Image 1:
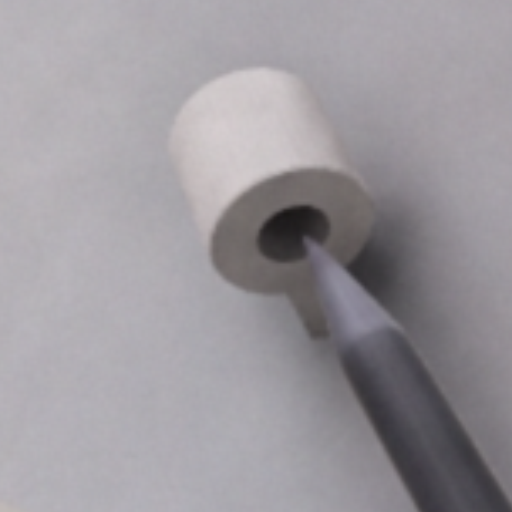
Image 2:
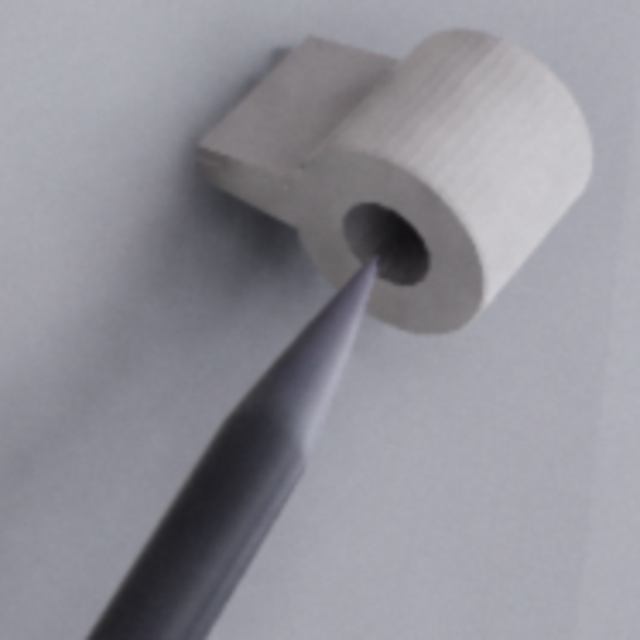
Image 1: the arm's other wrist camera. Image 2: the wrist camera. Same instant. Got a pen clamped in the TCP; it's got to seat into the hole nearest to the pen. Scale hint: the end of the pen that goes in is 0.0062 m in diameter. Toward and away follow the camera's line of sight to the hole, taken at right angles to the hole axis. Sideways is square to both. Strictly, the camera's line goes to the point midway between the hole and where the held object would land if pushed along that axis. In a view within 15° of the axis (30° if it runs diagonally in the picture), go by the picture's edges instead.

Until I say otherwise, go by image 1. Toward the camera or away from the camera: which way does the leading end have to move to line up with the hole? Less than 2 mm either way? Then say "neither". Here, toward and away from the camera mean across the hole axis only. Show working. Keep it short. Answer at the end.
Image 1: leading end at [306, 238], hole at [293, 234]
Image 2: leading end at [376, 258], hole at [386, 244]
Let g be the gap along the axis, d the offset away from image 1's camera, and s the offset to the right in image 1
s ≈ 1.3 mm
In image 1 it looks 1.1 mm out along the axis: 0.72 g + 0.69 d = 1.1
In image 2 it looks 0.2 mm across the axis (right is positive): -0.82 d + 0.57 s = 0.2
Solving: g = 0.9 mm, d = 0.7 mm
Answer: neither
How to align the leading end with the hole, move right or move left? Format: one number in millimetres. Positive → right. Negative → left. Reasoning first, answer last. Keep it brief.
Leading end at [306, 238], hole at [293, 234]
Gap along the axis ≈ 0.9 mm
Pushed straight in, it lands at [304, 234]
Its miss has a component of 10.3 px right
Scale that way ≈ 7.68 px/mm
Offset = 10.3 / 7.68 = 1.3 mm
Answer: -1.3
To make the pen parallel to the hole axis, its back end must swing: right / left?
Left
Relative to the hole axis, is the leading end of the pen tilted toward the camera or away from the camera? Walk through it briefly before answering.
If it were straight, the pen would be seen about 47° from end-on
It's seen about 39° from end-on
Its back end leans 47 - 39 = 8° toward the camera, so its leading end points away from the camera
Answer: Away
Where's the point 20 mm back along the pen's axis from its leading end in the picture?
[360, 329]
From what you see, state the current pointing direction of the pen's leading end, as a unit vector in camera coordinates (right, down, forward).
[-0.41, -0.61, 0.68]
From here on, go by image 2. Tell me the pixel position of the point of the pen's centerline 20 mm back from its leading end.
[288, 404]
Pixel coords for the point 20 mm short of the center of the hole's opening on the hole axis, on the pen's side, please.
[270, 373]
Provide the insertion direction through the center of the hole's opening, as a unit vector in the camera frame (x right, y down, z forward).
[0.55, -0.59, 0.59]
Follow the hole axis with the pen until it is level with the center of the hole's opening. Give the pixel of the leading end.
[380, 252]
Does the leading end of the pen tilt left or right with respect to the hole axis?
Left
